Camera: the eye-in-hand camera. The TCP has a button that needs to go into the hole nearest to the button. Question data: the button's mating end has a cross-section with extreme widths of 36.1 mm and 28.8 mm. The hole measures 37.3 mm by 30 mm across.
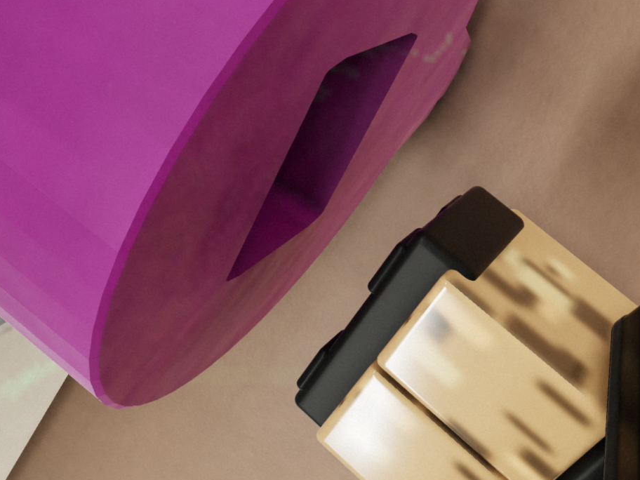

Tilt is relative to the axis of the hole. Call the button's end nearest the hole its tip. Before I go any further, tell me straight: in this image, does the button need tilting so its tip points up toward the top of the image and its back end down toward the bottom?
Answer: No
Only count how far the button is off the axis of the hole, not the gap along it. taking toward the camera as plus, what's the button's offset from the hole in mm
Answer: -4.3 mm
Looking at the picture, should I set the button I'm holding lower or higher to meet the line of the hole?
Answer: higher
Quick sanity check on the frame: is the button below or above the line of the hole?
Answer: Below
